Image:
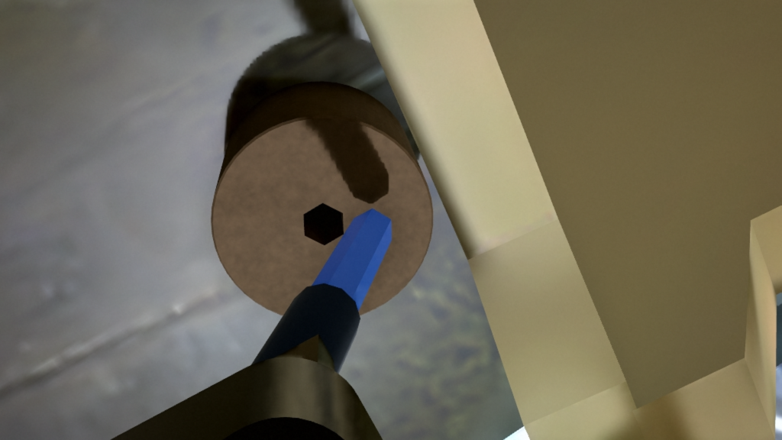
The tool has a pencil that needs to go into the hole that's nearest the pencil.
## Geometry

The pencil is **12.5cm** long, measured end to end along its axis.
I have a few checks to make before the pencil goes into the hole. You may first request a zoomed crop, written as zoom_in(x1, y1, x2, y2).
zoom_in(240, 120, 440, 320)
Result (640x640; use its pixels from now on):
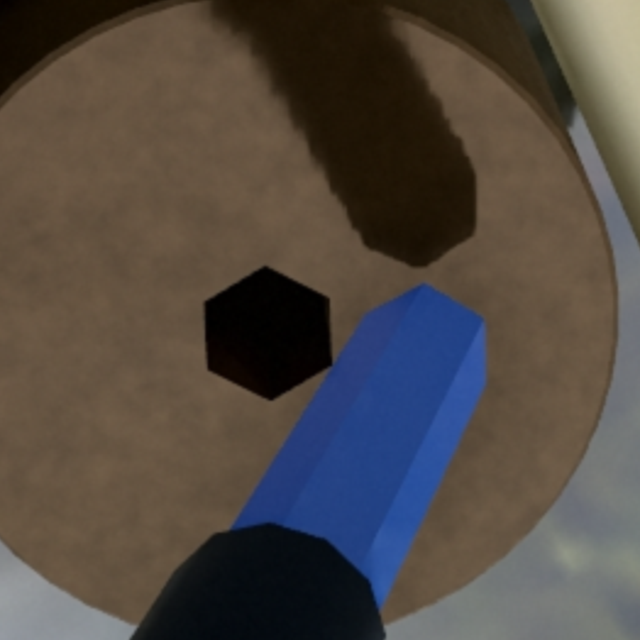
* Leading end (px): [425, 349]
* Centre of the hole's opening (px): [268, 334]
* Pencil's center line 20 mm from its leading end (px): [367, 456]
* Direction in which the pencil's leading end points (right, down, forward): [0.16, -0.32, 0.94]
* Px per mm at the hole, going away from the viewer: 12.9
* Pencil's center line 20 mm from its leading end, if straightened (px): [451, 470]
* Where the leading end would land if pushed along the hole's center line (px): [409, 274]
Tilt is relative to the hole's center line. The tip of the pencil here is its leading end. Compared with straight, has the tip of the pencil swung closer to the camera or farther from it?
farther
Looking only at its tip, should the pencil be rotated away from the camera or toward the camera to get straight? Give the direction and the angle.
Toward the camera, 4°
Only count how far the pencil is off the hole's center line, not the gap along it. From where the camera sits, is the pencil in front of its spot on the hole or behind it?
in front
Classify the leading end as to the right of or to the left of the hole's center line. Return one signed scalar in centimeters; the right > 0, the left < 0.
1.07
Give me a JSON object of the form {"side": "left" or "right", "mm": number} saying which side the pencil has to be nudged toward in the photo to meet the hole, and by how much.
{"side": "left", "mm": 10.7}
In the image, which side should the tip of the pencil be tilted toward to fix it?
Left
